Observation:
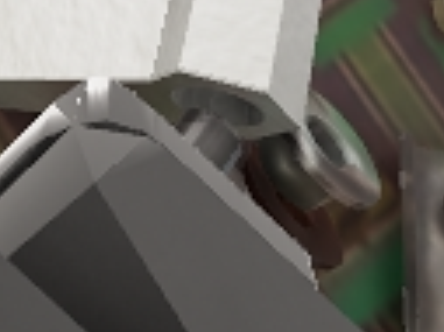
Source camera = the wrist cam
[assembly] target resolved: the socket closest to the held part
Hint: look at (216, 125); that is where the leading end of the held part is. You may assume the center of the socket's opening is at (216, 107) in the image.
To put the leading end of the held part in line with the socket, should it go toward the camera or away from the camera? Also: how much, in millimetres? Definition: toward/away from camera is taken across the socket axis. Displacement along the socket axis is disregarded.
toward, 1.7 mm
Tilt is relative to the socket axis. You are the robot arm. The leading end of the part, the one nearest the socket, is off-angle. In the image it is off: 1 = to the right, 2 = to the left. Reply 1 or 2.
1
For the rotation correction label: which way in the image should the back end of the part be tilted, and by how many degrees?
Right, 21°
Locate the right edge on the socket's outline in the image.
(265, 119)
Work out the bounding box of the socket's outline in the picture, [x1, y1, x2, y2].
[170, 87, 264, 126]
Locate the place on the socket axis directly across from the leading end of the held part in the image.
(214, 121)
